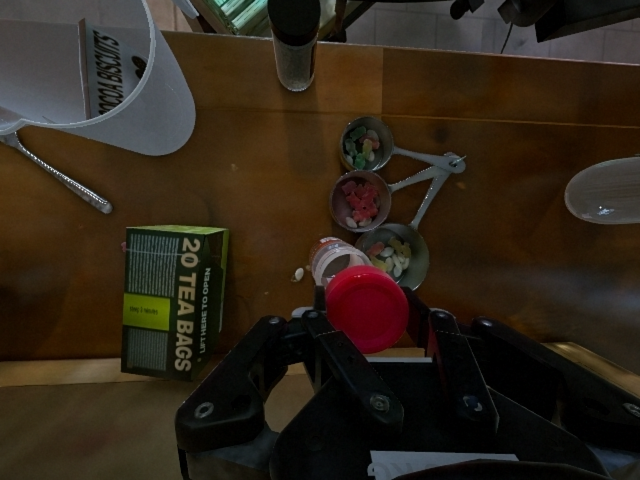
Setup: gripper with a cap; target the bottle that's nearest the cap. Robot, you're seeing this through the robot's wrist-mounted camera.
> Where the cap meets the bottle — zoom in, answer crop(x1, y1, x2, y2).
crop(280, 220, 420, 360)
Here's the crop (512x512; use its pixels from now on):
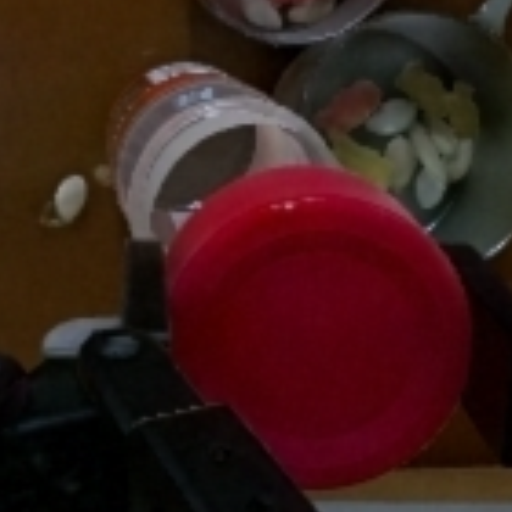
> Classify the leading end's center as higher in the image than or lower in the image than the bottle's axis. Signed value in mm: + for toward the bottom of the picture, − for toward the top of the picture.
+7.8
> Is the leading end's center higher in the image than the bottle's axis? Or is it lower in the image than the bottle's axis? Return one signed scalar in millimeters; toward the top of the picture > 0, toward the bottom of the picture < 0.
-7.8
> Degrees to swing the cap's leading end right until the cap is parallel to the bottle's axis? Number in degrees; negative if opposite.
-5
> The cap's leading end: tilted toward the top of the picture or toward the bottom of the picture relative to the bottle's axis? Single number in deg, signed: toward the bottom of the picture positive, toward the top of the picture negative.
-3
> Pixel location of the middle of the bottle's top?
(239, 208)
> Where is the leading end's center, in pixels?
(297, 302)
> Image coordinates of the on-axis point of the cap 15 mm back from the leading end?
(313, 337)
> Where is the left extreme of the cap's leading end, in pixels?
(156, 301)
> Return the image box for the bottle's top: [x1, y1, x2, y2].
[135, 105, 341, 309]
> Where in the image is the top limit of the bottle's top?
(240, 103)
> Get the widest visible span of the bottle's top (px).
211
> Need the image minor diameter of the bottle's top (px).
202
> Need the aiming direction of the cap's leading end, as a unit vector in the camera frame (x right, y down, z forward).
[0.00, -0.14, 0.99]
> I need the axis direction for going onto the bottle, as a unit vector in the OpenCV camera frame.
[-0.09, -0.08, 0.99]
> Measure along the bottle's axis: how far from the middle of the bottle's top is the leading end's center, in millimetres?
Unclear from this far: probably 31 to 52 mm. A closer look would help.
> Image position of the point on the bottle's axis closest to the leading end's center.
(281, 261)
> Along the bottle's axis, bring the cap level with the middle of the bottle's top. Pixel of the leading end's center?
(252, 241)
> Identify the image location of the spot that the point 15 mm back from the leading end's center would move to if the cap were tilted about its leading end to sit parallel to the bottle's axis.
(320, 332)
